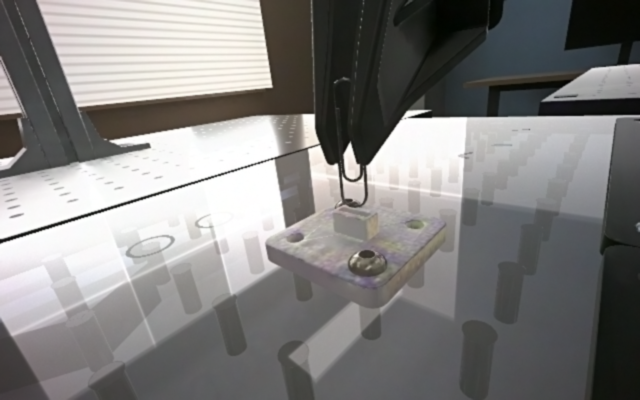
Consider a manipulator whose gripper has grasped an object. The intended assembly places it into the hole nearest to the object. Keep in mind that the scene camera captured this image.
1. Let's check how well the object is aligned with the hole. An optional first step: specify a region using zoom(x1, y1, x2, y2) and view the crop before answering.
zoom(280, 120, 410, 250)
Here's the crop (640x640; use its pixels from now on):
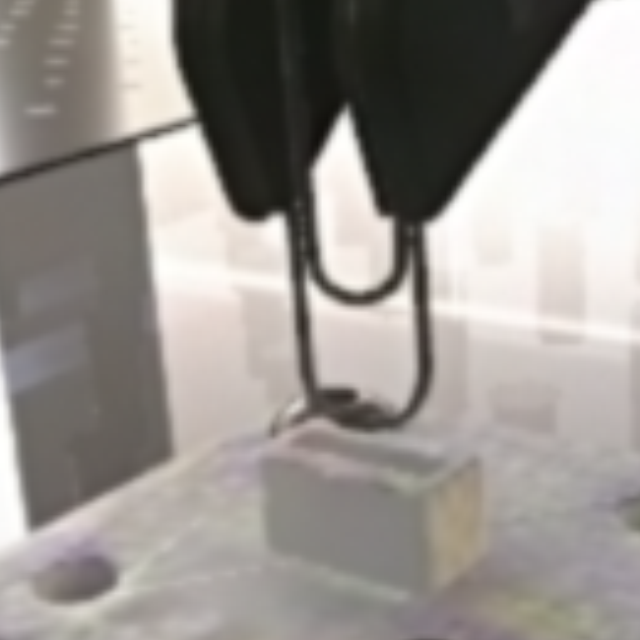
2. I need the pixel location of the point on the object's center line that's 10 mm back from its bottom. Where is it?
(357, 268)
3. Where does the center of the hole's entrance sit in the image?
(365, 452)
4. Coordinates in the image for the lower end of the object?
(370, 433)
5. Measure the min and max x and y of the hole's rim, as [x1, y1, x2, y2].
[287, 429, 447, 476]
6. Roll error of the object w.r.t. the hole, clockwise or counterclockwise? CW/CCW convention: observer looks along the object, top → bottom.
counterclockwise
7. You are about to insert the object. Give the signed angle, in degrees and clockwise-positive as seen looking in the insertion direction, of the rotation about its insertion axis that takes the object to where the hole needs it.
+30°
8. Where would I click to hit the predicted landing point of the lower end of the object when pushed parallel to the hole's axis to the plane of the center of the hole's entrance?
(371, 447)
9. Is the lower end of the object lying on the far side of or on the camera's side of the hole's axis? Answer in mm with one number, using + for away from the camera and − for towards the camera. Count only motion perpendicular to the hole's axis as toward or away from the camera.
1
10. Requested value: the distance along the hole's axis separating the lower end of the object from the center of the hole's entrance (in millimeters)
1
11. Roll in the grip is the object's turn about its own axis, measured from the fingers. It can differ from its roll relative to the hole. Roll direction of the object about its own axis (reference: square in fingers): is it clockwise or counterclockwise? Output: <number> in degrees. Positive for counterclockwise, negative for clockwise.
16
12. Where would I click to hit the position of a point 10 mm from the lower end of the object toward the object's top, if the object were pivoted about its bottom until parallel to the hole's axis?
(358, 268)
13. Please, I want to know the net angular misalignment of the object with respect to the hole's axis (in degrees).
0
